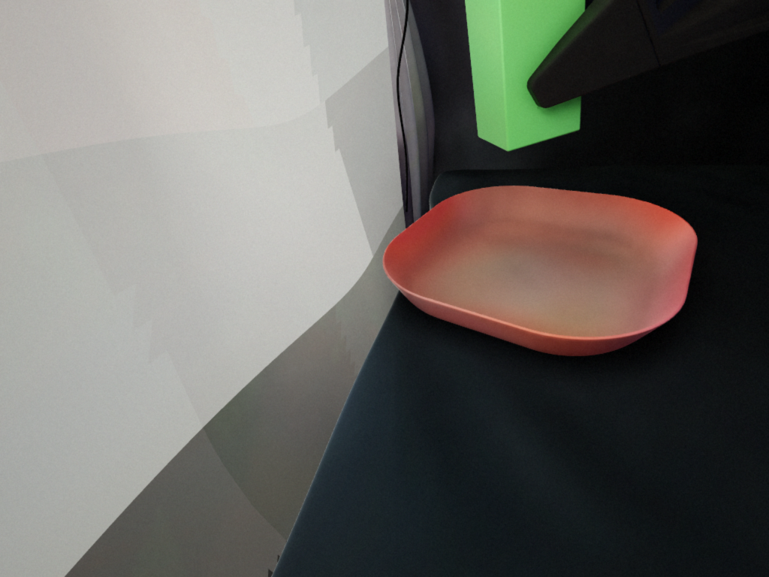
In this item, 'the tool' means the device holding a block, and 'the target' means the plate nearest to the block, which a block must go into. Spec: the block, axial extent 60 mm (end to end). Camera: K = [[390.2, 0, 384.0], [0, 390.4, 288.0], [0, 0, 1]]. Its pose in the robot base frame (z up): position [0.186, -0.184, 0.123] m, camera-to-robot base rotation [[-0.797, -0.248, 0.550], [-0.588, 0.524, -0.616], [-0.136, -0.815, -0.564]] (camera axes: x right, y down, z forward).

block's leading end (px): [525, 134]
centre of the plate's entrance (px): [529, 238]
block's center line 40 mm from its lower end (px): [521, 14]
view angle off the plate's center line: 62 deg
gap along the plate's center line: 56 mm
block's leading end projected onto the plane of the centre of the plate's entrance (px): [517, 254]
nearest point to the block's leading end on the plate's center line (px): [539, 122]

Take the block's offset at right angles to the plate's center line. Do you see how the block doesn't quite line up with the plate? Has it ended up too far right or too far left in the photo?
It's ended up too far left.

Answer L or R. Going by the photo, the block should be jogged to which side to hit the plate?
R

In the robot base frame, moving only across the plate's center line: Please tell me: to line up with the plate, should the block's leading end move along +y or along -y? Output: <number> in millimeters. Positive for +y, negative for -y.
-17

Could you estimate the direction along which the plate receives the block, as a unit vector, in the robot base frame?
[0.00, 0.00, -1.00]

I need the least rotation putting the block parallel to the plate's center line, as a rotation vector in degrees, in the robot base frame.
[3, -5, 0]

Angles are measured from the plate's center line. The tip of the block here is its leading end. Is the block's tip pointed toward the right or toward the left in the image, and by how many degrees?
Toward the right, 5°

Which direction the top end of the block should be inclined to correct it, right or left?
It should be inclined to the right.

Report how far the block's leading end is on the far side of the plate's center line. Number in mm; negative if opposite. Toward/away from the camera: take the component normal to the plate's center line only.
-16

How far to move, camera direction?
16 mm away from the camera.

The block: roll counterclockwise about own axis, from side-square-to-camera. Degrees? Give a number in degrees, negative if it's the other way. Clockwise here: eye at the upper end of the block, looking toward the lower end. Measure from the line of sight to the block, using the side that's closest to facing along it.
27
